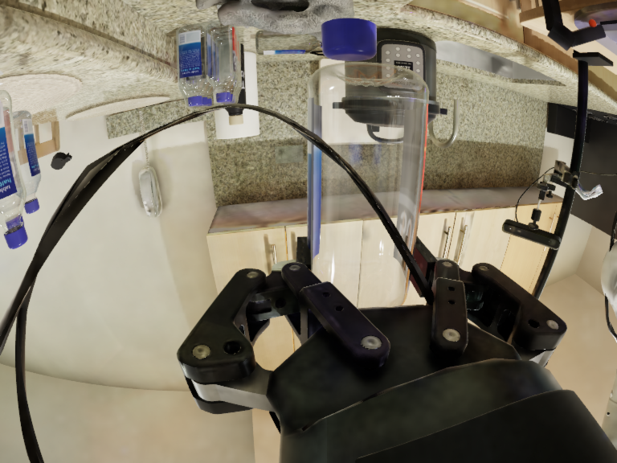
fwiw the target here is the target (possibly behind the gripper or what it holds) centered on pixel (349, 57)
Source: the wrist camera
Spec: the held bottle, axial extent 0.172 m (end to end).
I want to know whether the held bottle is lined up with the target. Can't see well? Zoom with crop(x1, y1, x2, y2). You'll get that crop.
crop(260, 20, 510, 270)
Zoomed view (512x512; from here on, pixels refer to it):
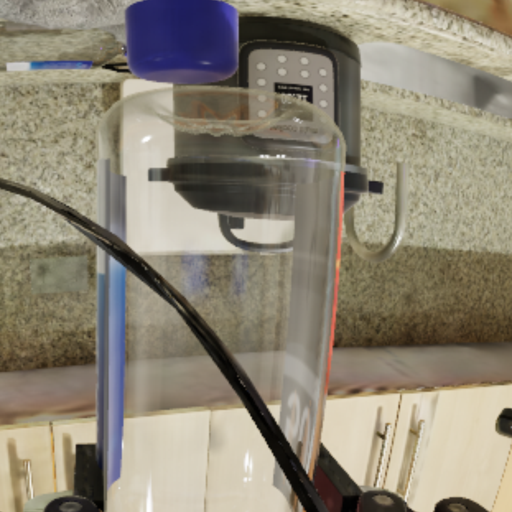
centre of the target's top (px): [183, 77]
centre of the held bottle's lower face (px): [217, 105]
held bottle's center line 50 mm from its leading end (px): [213, 288]
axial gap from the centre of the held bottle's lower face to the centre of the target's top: 9 mm
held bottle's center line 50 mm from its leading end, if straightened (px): [217, 286]
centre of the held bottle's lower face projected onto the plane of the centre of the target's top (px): [217, 72]
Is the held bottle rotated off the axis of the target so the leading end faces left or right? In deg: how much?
right, 1°
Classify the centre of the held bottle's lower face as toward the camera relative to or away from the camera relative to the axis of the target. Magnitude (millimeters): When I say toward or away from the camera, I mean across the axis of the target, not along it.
Hard to tell from this view: somewhere between 17 mm toward and 6 mm toward. I'd look again from closer, or from another side.
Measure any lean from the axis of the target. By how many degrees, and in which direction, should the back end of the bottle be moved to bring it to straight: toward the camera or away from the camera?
4°, away from the camera
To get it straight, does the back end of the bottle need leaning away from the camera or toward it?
Away from the camera
